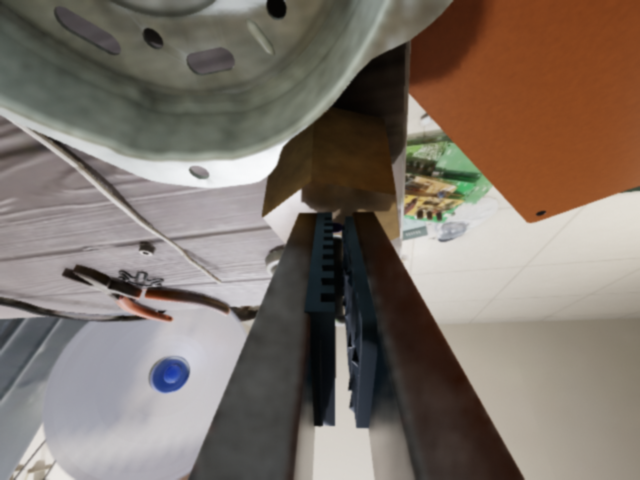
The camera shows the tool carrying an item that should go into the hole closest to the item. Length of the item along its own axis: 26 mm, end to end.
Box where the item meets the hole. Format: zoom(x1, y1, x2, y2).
zoom(250, 150, 420, 320)
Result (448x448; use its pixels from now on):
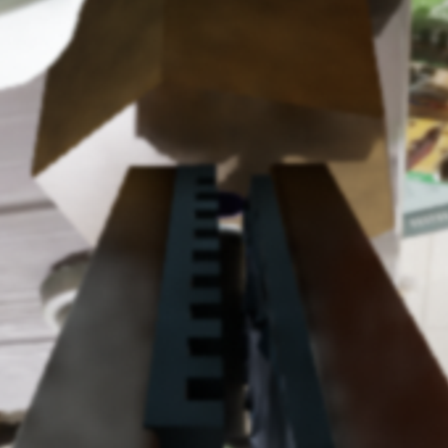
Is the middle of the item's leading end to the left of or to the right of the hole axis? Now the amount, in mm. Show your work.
Leading end at (225,226), hole at (222,205)
Gap along the axis ≈ 3.0 mm
Pushed straight in, it lands at (225,204)
Its miss has a component of 3.5 px to the right
Scale that way ≈ 8.47 px/mm
Offset = 3.5 / 8.47 = 0.4 mm
Final answer: right, 0.4 mm
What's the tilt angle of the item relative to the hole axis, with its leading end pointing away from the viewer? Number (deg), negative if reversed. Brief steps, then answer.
If it were straight, the item would be seen about 59° from end-on
It's seen about 79° from end-on
Its back end leans 79 - 59 = 20° away from the viewer, so its leading end points toward the viewer
Final answer: -20
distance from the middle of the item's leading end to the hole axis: 0.4 mm
